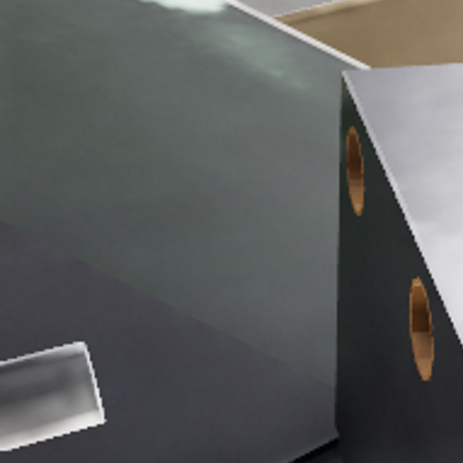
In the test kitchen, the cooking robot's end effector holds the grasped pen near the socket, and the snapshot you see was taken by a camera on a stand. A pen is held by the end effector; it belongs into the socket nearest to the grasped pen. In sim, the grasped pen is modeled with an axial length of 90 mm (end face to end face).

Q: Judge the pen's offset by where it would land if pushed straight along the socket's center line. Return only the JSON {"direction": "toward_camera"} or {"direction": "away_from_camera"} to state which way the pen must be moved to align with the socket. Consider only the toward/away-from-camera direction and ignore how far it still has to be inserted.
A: {"direction": "toward_camera"}
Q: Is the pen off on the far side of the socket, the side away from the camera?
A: Yes
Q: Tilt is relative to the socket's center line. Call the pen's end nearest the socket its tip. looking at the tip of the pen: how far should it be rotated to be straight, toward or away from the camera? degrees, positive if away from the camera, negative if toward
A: +6°
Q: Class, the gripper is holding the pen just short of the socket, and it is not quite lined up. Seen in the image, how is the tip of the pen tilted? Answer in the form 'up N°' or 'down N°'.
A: up 10°
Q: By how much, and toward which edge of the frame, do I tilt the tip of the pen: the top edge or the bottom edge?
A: 10° toward the bottom edge
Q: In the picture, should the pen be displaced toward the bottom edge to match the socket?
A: No
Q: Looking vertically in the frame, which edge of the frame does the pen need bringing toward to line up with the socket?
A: The top edge
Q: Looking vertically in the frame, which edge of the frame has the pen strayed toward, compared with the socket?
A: The bottom edge
